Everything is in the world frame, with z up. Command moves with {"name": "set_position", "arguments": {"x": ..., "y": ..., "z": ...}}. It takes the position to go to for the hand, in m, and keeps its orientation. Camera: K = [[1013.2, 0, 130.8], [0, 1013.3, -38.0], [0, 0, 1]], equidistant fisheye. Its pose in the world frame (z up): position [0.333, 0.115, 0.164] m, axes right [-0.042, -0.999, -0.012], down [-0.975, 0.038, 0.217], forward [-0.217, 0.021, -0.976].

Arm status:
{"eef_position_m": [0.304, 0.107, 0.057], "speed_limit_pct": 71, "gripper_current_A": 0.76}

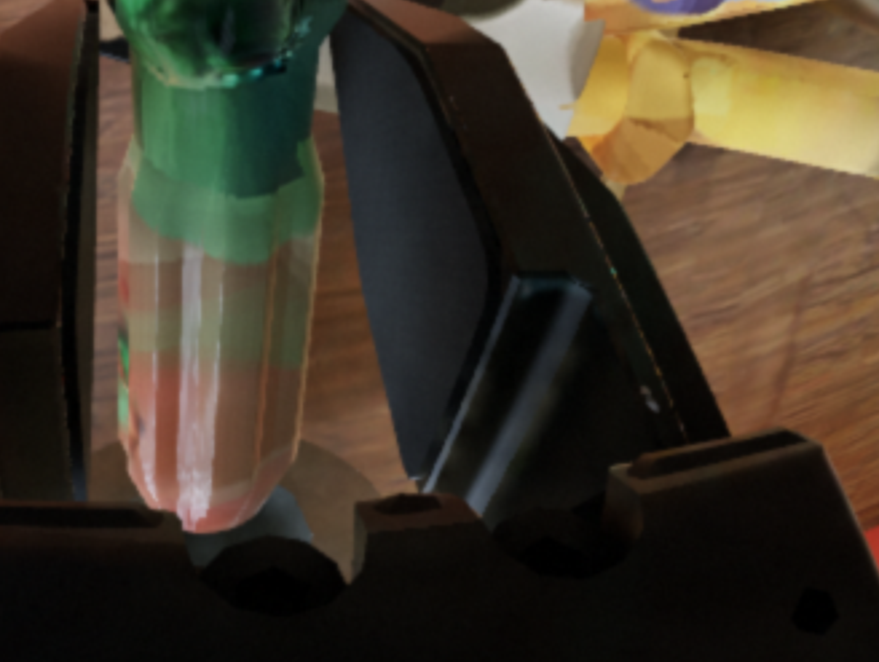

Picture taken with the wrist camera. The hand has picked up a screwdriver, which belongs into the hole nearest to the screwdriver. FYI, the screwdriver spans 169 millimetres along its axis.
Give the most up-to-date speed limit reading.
71%

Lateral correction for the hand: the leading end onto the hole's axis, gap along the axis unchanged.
{"name": "set_position", "arguments": {"x": 0.304, "y": 0.107, "z": 0.058}}
